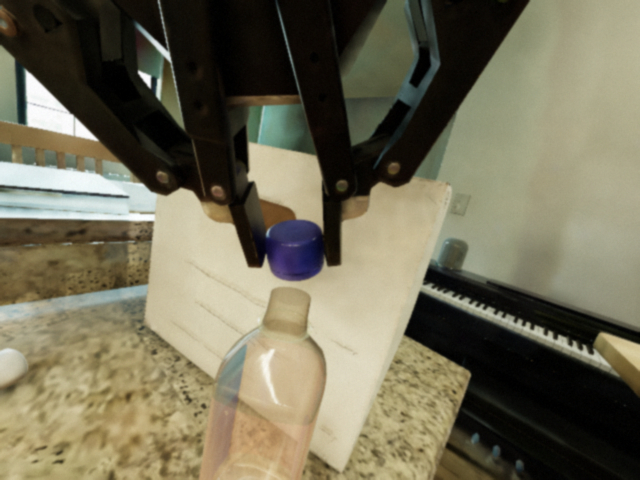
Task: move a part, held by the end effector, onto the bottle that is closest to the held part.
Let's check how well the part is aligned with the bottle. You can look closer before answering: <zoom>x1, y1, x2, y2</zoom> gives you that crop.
<zoom>220, 200, 350, 330</zoom>
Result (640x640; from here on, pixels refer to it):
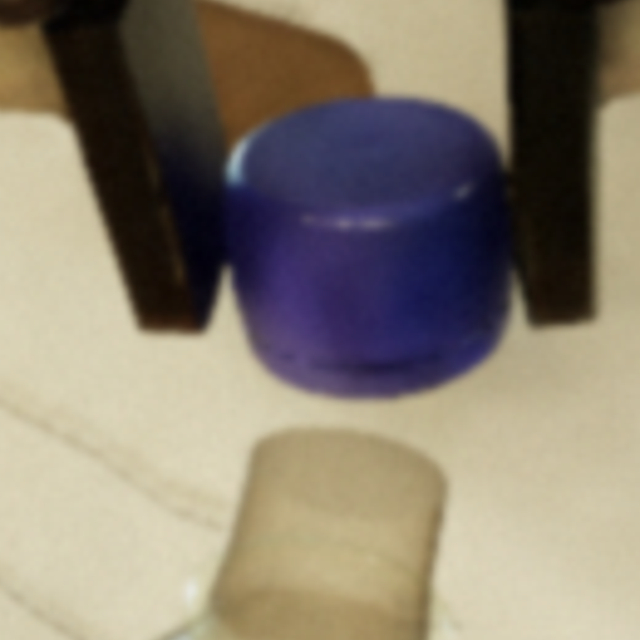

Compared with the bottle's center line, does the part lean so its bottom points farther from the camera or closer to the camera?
Farther

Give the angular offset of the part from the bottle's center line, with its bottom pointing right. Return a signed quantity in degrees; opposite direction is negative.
14.4

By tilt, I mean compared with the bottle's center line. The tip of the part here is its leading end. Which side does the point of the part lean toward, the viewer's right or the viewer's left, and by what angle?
The viewer's right, 14.4°

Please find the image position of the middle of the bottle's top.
(350, 468)

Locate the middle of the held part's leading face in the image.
(380, 319)

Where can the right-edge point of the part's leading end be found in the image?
(513, 318)

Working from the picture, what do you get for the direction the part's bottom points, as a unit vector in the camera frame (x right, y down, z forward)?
[0.04, 0.87, 0.50]

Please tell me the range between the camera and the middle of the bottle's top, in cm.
14.6 cm

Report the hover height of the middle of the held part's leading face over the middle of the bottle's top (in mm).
18.4 mm

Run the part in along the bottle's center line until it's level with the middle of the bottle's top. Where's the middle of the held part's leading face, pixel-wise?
(349, 468)

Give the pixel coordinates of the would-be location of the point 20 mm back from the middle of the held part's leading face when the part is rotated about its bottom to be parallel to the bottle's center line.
(416, 148)
